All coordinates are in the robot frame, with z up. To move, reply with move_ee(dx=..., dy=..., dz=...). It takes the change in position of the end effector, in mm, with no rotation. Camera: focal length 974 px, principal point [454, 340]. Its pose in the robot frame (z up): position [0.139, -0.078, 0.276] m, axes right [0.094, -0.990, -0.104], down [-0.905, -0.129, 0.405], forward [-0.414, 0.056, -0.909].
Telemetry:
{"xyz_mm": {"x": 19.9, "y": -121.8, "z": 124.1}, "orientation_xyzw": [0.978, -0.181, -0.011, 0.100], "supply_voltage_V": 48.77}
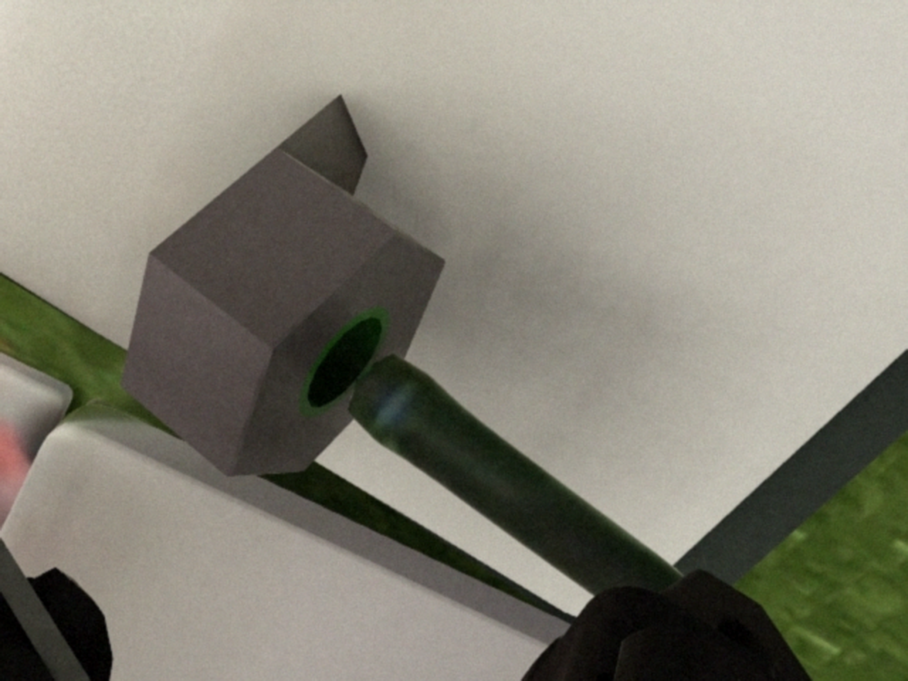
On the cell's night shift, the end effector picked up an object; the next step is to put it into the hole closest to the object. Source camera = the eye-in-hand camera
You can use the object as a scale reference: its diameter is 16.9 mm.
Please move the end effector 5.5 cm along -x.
move_ee(dx=-55.0, dy=0.0, dz=0.0)
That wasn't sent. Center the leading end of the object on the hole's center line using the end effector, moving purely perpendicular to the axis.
move_ee(dx=4.9, dy=1.1, dz=6.1)
